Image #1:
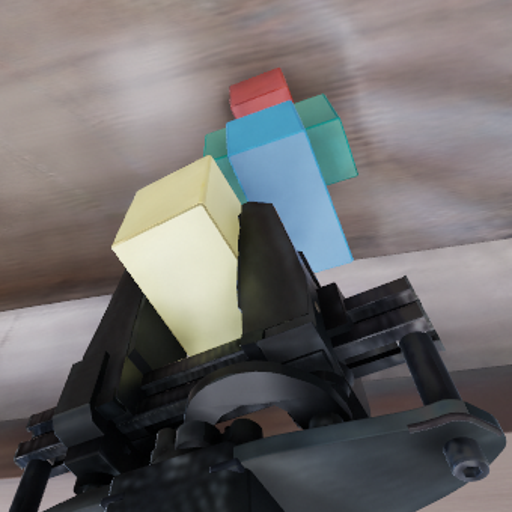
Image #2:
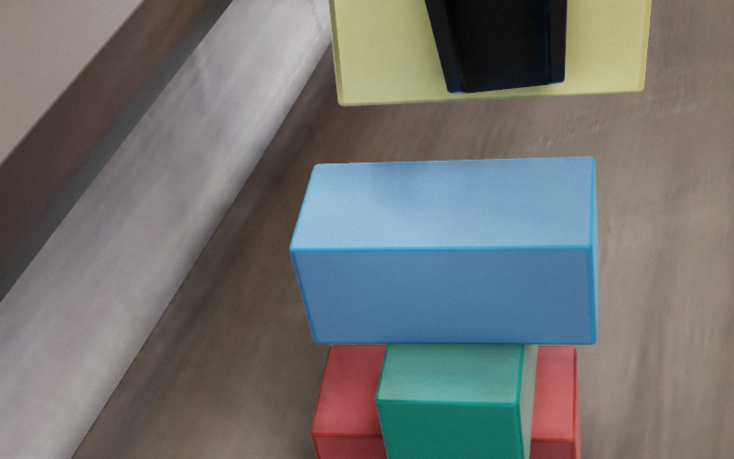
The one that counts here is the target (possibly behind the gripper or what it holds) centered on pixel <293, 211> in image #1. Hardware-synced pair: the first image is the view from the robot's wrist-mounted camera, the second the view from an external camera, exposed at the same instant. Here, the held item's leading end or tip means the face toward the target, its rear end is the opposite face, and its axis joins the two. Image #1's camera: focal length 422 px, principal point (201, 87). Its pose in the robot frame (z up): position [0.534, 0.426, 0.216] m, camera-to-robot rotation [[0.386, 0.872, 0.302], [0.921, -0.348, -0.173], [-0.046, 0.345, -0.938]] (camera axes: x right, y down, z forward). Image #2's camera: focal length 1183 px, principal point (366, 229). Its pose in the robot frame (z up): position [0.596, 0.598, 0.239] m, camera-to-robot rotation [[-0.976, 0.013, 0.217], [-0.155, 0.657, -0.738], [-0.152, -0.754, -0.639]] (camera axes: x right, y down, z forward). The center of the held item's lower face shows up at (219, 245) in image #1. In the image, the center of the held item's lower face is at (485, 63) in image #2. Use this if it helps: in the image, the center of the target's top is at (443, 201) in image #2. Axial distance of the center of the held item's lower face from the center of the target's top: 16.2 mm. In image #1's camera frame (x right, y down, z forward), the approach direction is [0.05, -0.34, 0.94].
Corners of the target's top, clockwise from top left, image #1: (225, 155), (305, 127), (355, 263), (282, 283)
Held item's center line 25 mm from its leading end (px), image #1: (215, 303)
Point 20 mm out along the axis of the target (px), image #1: (303, 250)
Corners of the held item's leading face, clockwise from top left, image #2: (342, 35), (623, 21), (644, 95), (337, 108)
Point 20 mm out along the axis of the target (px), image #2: (432, 121)
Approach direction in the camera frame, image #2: [0.15, 0.75, 0.64]
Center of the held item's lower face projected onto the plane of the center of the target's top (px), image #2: (492, 126)
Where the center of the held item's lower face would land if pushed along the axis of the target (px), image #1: (220, 215)
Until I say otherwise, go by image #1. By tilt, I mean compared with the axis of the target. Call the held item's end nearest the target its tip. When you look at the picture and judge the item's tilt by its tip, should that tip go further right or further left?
The tip should go further left.
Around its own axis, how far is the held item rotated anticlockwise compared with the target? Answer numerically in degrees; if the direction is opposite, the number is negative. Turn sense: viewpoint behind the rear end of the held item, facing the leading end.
8
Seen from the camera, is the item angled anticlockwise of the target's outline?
Yes
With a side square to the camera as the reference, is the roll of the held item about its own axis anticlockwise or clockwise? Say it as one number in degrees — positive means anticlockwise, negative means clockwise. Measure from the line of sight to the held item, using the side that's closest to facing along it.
33
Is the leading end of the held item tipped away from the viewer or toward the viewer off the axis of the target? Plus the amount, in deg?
Away, 5 deg
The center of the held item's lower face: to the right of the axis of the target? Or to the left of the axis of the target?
Left
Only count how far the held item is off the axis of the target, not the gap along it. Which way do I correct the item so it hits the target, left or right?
right
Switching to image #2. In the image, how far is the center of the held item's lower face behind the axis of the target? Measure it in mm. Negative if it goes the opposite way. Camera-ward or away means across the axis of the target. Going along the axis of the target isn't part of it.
24
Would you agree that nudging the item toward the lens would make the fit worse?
No
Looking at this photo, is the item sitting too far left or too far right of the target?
It's sitting too far right.
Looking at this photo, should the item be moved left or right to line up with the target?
It should be moved left.
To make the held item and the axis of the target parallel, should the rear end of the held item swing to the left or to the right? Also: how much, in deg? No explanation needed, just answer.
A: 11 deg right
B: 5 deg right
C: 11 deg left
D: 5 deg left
D
